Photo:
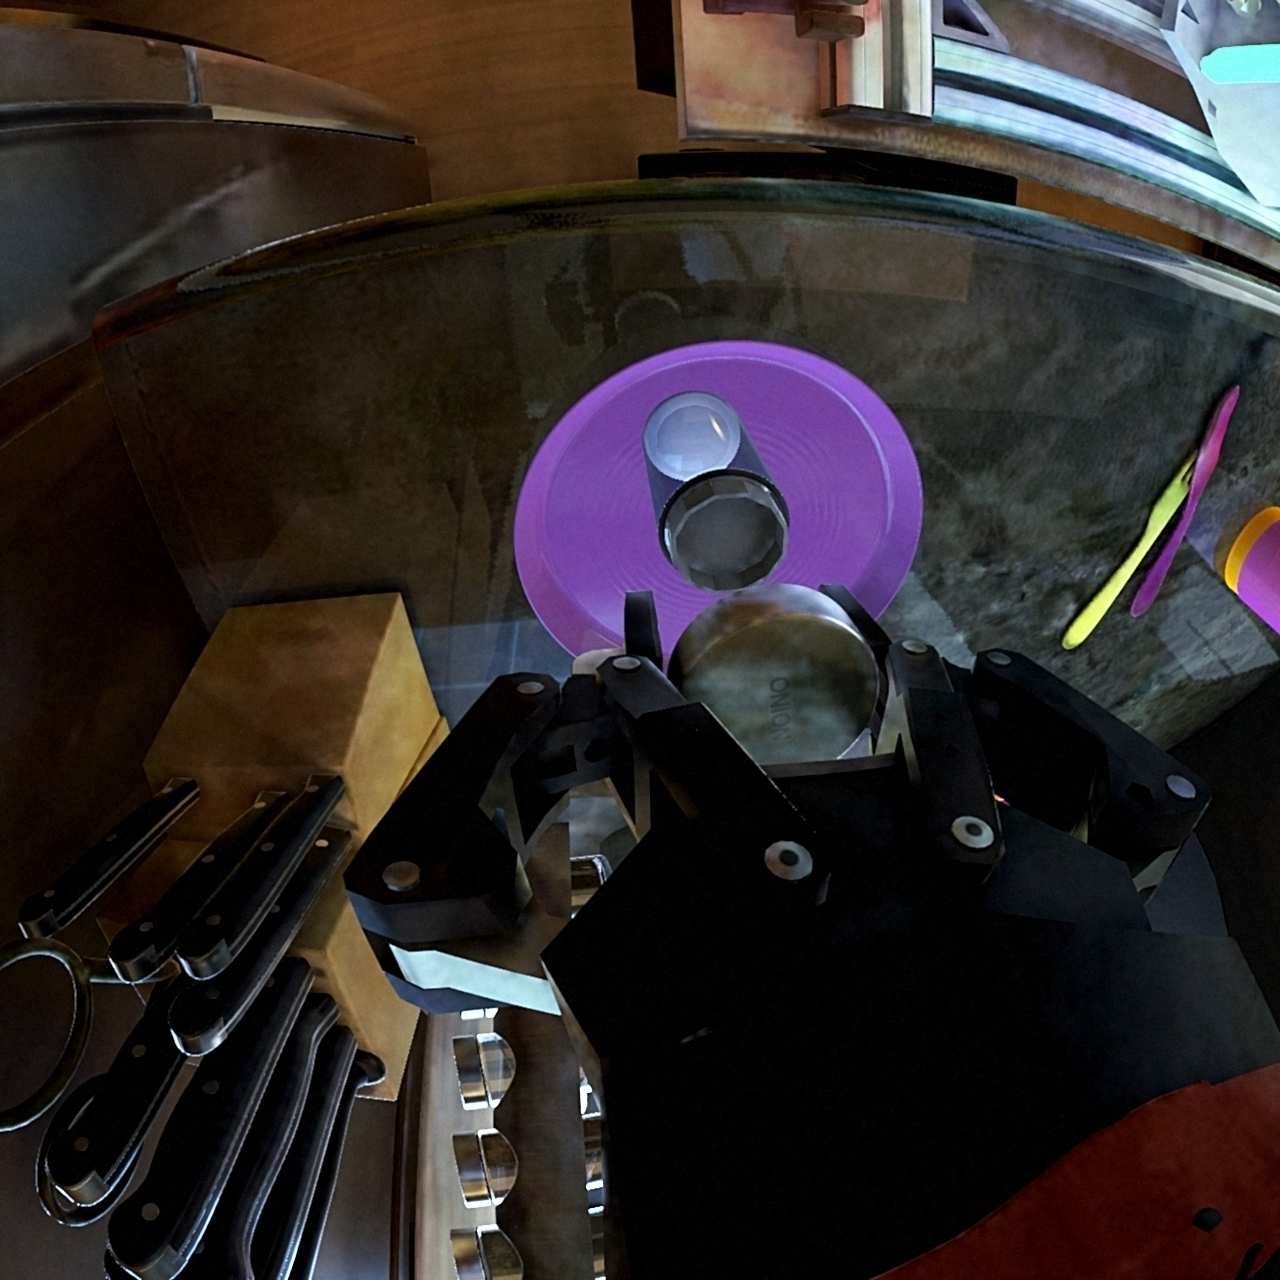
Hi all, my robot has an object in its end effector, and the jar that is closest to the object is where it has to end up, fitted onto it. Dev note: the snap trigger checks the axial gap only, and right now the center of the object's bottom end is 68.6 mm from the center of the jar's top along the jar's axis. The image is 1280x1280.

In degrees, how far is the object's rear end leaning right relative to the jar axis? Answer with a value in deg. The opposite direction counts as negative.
4

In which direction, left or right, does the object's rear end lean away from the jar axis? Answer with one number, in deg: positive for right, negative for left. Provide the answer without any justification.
4

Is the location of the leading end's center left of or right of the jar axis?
Left

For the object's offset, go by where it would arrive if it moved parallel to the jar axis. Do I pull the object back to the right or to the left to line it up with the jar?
right

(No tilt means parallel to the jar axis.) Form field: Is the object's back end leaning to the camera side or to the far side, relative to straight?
The back end leans 10° to the camera side.

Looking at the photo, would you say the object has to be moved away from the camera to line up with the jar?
Yes

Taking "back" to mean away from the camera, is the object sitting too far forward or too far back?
too far forward

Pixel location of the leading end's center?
[766, 674]

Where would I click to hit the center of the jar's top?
[730, 545]

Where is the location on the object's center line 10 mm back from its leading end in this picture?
[777, 701]

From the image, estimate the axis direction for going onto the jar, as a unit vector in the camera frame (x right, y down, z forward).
[-0.06, -0.65, 0.76]

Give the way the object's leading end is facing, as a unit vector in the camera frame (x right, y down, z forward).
[-0.06, -0.50, 0.87]

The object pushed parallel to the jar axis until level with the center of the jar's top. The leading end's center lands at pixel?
[716, 516]

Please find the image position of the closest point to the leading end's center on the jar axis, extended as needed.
[781, 707]
